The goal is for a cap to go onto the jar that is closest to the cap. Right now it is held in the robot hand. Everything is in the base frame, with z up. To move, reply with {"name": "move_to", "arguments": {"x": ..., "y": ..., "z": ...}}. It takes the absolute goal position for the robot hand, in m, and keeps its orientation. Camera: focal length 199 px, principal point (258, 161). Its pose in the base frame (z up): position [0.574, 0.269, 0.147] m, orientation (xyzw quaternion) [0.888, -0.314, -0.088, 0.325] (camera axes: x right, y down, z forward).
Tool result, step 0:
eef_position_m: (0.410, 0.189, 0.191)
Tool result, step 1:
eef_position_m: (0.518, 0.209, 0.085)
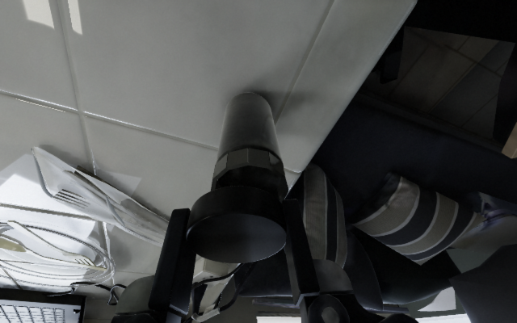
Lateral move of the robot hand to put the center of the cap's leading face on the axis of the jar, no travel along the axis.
{"name": "move_to", "arguments": {"x": 0.527, "y": 0.211, "z": 0.085}}

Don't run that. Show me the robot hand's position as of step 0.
(0.410, 0.189, 0.191)

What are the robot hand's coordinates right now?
(0.518, 0.209, 0.085)
